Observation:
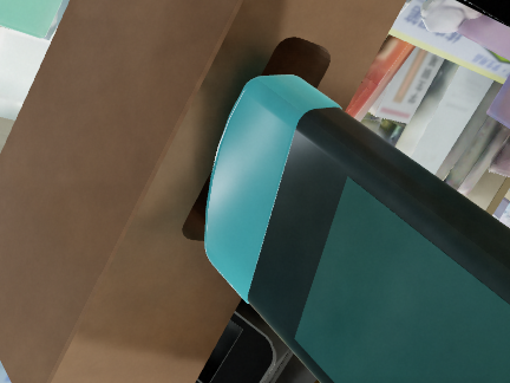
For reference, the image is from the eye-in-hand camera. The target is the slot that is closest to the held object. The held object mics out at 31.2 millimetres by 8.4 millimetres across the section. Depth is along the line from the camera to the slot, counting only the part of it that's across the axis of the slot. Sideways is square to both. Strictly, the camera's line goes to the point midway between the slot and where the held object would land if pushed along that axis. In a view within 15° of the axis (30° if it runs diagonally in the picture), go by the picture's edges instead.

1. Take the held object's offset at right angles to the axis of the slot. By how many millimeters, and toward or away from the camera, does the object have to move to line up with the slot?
3 mm away from the camera.
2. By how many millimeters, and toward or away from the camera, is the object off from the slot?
3 mm toward the camera.
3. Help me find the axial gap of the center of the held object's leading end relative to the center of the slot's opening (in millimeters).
1
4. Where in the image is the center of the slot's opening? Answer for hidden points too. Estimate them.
(256, 144)
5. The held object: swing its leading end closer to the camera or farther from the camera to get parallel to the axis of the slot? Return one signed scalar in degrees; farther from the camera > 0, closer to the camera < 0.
-0.9
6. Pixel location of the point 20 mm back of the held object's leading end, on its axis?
(318, 232)
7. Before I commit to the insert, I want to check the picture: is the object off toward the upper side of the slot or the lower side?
It's off toward the lower side in the picture.
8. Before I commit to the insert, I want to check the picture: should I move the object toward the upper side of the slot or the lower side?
Move it toward the upper side in the picture.
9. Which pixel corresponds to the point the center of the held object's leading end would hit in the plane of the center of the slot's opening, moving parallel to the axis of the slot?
(230, 152)
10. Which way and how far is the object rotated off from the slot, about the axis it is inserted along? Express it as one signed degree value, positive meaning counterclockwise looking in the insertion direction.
+16.4°
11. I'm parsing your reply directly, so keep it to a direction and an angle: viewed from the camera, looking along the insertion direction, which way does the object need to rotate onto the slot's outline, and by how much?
clockwise 16.4°
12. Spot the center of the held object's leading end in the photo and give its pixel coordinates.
(232, 154)
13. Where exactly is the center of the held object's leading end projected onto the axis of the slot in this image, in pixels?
(259, 147)
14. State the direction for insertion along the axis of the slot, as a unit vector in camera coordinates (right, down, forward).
[-0.58, -0.46, 0.67]
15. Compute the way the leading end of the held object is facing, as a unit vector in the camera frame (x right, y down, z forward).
[-0.58, -0.45, 0.68]
